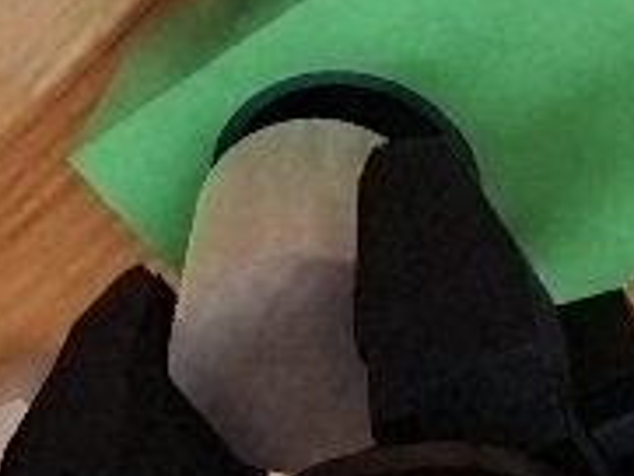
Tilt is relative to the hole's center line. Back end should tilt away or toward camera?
away
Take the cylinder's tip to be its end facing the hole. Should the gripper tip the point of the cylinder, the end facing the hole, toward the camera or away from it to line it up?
Toward the camera
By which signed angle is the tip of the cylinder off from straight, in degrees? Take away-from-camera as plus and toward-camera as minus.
+5°
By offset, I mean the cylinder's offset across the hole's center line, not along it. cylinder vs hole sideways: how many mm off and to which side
2.5 mm, left
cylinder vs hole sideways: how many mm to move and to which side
2.5 mm, right
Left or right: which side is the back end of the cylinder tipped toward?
Right
